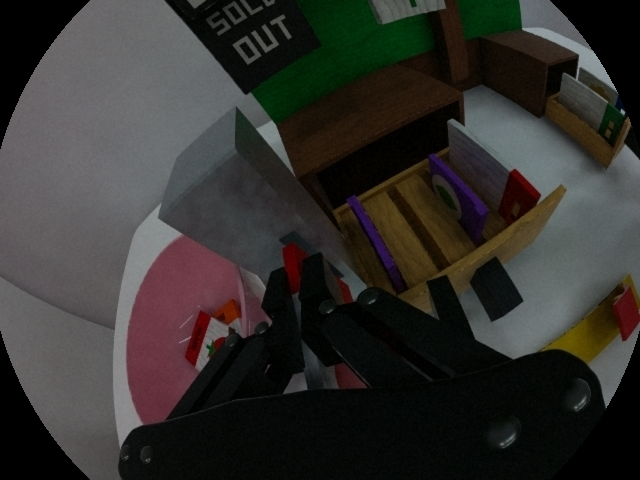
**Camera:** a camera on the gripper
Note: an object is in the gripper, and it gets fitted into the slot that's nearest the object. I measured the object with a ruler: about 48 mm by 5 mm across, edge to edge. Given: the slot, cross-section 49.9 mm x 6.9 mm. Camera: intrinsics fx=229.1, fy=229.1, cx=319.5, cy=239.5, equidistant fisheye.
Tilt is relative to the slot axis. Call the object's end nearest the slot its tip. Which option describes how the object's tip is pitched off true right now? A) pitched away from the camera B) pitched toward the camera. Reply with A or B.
A
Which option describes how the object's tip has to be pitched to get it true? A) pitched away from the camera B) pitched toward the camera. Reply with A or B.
B
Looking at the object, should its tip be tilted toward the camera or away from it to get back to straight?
toward
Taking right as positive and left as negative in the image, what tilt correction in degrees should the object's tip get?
-4°
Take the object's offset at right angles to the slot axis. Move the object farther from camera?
No
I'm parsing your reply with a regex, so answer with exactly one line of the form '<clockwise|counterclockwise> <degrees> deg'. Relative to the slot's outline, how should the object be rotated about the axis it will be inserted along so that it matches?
clockwise 3 deg
